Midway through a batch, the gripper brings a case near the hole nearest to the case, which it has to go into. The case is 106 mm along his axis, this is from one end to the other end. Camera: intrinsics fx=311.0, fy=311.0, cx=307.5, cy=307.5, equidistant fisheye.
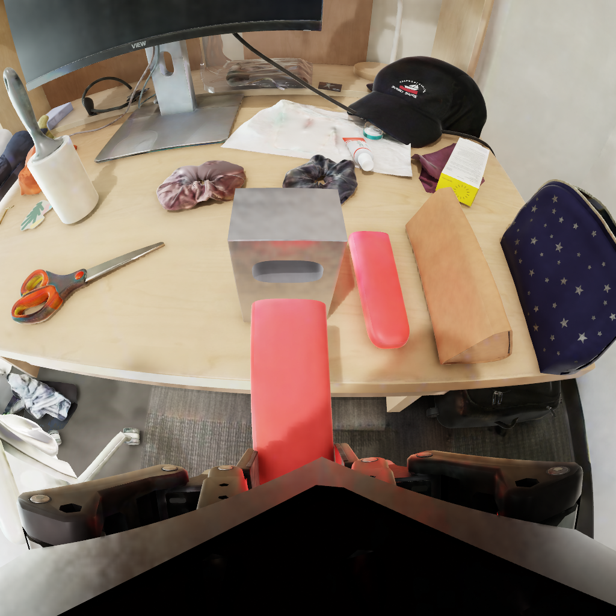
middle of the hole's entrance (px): (287, 272)
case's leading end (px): (288, 308)
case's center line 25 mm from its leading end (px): (289, 348)
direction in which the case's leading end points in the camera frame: [-0.05, -0.84, 0.54]
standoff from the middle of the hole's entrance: 33.4 mm
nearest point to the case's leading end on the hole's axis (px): (289, 316)
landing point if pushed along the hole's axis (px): (287, 262)
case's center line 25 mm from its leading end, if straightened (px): (290, 348)

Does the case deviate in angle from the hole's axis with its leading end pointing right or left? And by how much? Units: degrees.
0°

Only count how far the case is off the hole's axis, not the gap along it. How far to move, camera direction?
9.8 mm away from the camera.

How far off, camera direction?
9.8 mm too close to the camera.
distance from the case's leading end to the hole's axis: 9.8 mm
